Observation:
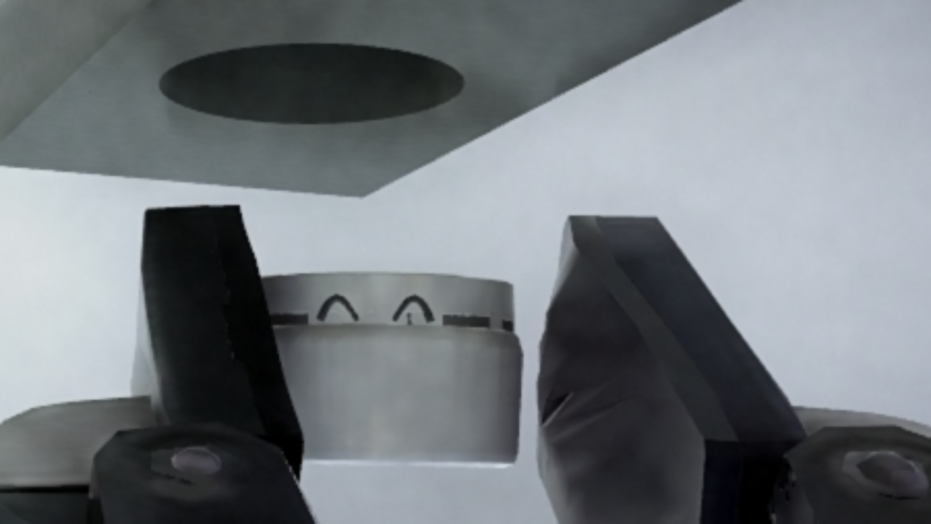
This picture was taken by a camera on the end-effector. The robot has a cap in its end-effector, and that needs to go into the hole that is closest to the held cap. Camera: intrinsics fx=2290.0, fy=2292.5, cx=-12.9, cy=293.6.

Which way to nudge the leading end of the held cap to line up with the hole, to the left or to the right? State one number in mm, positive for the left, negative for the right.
4.8

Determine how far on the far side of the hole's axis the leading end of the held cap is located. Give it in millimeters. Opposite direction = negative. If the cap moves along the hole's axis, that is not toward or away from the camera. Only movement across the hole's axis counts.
-0.6

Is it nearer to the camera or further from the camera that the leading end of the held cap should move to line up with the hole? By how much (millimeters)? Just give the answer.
0.6 mm further

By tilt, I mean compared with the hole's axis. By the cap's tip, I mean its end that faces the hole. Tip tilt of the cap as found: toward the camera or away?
As found, the tip is tilted 6° toward the camera.

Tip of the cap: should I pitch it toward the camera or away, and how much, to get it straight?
Away, 6°
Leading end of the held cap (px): (372, 283)
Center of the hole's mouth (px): (310, 86)
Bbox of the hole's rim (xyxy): [158, 43, 463, 124]
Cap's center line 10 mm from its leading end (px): (371, 416)
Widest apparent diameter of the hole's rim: 305 px
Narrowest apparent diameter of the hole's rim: 80 px
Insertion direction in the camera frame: [0.03, -0.98, 0.18]
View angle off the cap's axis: 85°
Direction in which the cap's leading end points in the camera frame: [0.02, -1.00, 0.07]
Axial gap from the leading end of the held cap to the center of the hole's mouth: 15.5 mm
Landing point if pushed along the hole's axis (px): (373, 83)
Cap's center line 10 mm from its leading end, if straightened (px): (372, 415)
